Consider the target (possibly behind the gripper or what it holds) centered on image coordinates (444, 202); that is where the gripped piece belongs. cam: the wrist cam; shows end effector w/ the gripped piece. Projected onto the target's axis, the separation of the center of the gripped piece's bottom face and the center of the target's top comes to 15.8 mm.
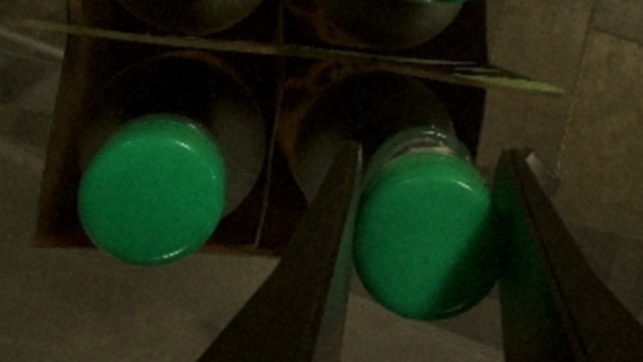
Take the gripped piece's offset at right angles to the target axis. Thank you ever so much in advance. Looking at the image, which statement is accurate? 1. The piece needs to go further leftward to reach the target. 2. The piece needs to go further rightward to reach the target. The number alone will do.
2

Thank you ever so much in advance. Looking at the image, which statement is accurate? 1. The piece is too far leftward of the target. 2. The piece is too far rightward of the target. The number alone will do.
1

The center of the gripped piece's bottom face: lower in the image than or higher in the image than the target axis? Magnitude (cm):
Higher, 0.06 cm

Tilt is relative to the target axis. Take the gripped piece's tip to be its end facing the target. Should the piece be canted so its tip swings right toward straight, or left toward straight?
Left

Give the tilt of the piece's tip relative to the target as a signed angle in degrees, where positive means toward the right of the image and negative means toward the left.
+14°

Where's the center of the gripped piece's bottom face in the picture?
(426, 221)

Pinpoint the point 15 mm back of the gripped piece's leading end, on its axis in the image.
(429, 245)

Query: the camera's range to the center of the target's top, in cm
15.2 cm

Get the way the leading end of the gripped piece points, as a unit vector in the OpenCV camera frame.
[-0.04, -0.04, 1.00]

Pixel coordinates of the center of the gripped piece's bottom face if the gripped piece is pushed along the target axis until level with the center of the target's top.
(405, 202)

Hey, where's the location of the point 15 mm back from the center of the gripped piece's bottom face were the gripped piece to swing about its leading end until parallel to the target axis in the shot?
(451, 243)

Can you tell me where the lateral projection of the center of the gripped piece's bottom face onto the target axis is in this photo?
(469, 221)
